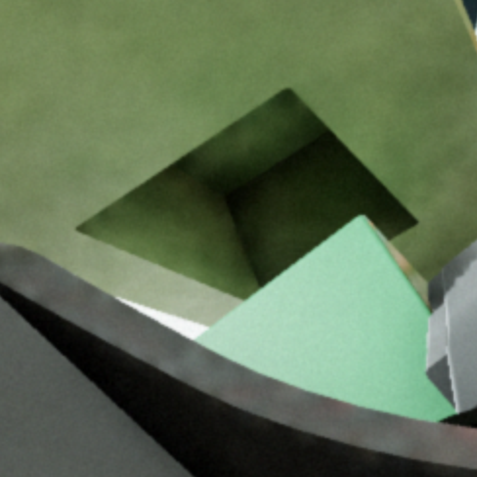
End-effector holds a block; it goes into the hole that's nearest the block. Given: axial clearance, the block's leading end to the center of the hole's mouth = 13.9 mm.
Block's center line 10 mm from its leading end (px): (362, 385)
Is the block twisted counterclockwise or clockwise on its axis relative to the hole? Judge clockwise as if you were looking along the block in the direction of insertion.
Clockwise
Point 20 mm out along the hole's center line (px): (332, 363)
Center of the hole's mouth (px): (275, 225)
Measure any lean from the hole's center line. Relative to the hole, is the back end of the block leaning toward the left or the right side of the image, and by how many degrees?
Toward the right side, 10.5 degrees
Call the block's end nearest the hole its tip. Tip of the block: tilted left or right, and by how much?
Left by 10.5°
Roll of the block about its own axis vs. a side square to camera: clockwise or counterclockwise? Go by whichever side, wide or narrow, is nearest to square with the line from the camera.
Counterclockwise
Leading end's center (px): (318, 319)
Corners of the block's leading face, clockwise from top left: (151, 368), (361, 210), (431, 285), (292, 386)
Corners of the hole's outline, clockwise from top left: (72, 229), (288, 86), (419, 222), (268, 310)
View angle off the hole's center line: 60.4°
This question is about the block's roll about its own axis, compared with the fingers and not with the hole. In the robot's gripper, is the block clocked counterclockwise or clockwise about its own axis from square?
Clockwise
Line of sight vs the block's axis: 72.9°
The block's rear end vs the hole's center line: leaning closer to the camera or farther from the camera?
Farther
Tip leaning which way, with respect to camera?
Toward the camera.
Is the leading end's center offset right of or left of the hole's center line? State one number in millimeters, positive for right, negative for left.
1
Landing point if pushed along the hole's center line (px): (279, 225)
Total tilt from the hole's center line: 11.3°
